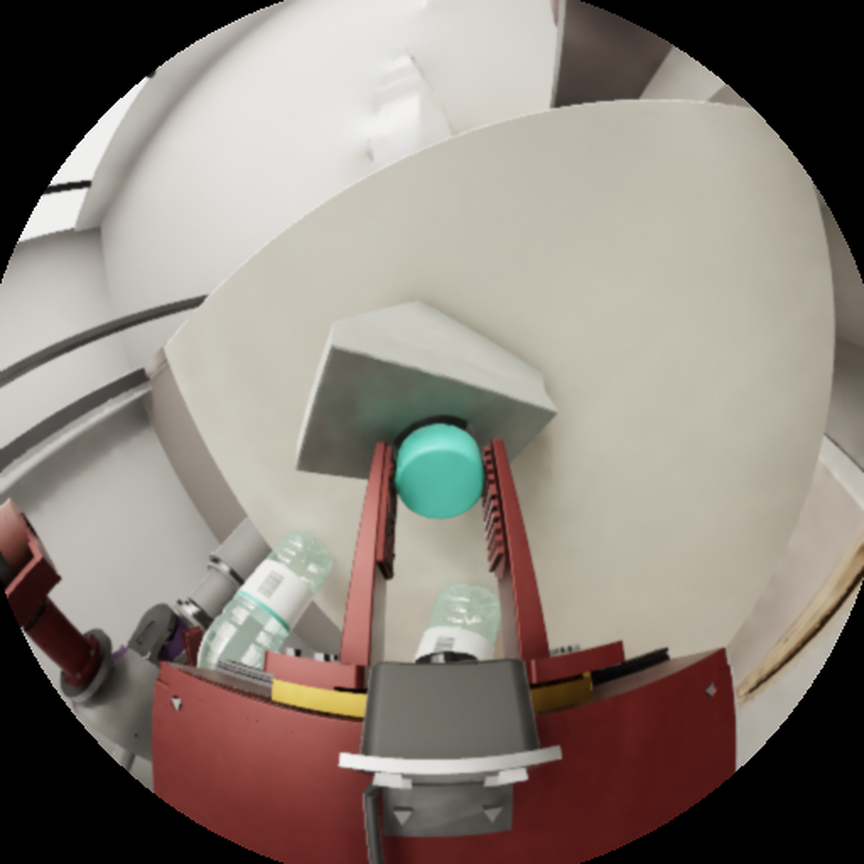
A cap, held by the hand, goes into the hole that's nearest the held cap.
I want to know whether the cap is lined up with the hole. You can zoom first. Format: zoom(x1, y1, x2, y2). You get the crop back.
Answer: zoom(340, 370, 520, 550)
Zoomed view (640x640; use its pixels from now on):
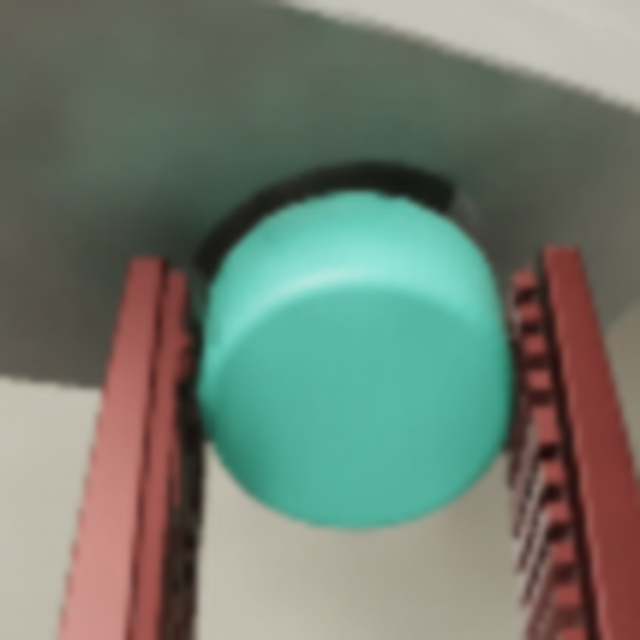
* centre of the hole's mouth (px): (337, 270)
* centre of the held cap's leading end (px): (354, 328)
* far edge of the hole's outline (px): (361, 350)
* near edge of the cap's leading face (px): (324, 196)
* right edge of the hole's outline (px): (480, 228)
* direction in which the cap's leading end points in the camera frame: [-0.01, -0.42, 0.91]
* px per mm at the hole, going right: 8.5
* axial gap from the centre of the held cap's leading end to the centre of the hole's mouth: 9.1 mm
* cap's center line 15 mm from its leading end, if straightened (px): (387, 440)
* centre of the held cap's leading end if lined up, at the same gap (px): (355, 331)
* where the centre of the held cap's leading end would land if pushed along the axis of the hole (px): (336, 267)
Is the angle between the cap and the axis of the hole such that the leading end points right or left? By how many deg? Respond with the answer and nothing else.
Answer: right, 7°
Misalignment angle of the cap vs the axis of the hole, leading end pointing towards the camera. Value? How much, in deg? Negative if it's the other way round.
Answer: -25
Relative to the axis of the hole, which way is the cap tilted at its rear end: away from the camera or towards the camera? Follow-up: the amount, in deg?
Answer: towards, 25°
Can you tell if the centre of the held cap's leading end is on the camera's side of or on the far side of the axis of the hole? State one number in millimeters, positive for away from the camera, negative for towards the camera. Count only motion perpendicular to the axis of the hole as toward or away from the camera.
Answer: -0.5
